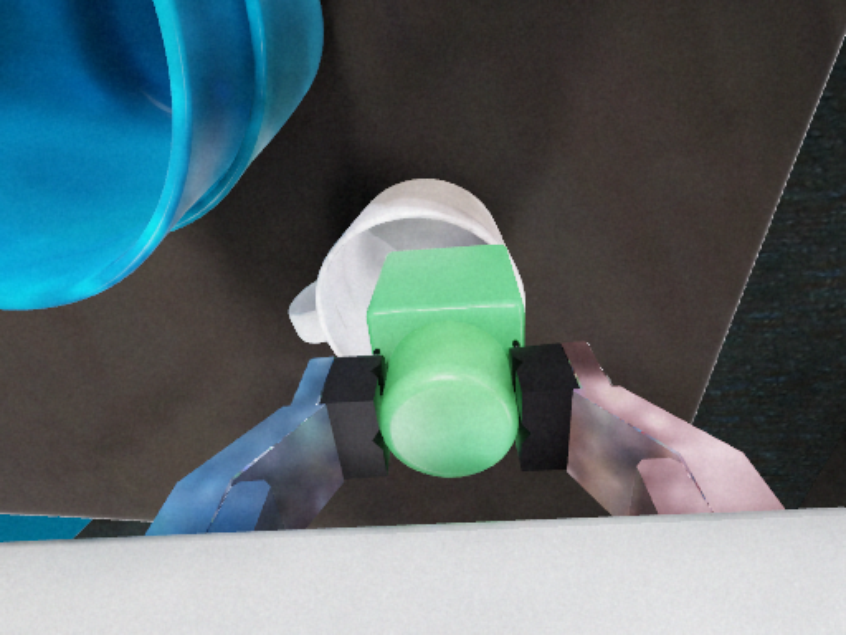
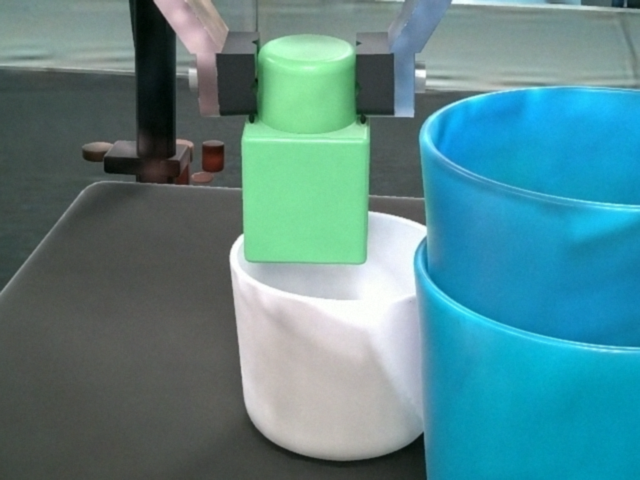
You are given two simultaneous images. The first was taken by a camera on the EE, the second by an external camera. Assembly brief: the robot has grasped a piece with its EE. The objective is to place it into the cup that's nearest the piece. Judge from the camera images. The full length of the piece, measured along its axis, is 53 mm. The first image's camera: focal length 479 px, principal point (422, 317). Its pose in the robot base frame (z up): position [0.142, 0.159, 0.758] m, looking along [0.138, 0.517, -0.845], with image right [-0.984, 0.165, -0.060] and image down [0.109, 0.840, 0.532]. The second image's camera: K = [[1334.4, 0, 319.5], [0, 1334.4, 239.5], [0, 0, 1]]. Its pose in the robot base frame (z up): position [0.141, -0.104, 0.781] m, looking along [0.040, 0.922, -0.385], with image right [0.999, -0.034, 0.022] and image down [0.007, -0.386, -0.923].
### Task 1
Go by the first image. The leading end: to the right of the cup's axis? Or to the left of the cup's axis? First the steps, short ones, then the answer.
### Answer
Leading end at (449, 301), cup at (417, 313)
Gap along the axis ≈ 8.2 mm
Pushed straight in, it lands at (449, 286)
Its miss has a component of 29.6 px to the right
Scale that way ≈ 3.41 px/mm
Offset = 29.6 / 3.41 = 8.7 mm
Answer: Right
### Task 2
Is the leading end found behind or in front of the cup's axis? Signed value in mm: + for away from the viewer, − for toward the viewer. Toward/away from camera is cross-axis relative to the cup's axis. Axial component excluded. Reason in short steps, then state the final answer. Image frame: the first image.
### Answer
The first image: leading end at (449, 301), cup at (417, 313)
The second image: leading end at (307, 237), cup at (345, 254)
Let g be the gap along the axis, d the offset away from the first image's camera, and s the offset to the right in the first image
s ≈ 8.7 mm
In the first image it looks -4.4 mm out along the axis: 0.53 g + 0.85 d - 0.05 s = -4.4
In the second image it looks 4.3 mm out along the axis: 0.92 g + 0.39 d + 0.06 s = 4.3
Solving: g = 8.3 mm, d = -9.8 mm
Answer: -9.8
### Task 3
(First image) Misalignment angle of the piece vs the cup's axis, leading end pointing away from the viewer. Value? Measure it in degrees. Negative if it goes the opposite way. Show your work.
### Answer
Leading end at (449, 301)
50 mm back along its center line: (448, 420)
If it were straight, that would be at (445, 437)
The difference has a component of 15.7 px toward the viewer
At about 3.95 px/mm, that's 15.7 / 3.95 = 4.0 mm
Its rear end leans asin(4.0 / 50) = 5° that way, so its leading end points away from the viewer
Answer: 5
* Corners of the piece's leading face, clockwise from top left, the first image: (385, 250), (507, 241), (508, 347), (398, 353)
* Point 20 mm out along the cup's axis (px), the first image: (412, 352)
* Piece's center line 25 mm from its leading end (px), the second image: (308, 151)
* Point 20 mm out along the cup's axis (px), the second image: (347, 186)
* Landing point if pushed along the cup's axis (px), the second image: (307, 265)
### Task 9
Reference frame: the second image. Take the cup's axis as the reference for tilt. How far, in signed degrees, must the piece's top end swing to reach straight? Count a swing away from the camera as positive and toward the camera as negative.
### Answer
+4°
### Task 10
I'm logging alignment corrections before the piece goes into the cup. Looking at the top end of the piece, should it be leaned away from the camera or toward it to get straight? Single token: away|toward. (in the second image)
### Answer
away
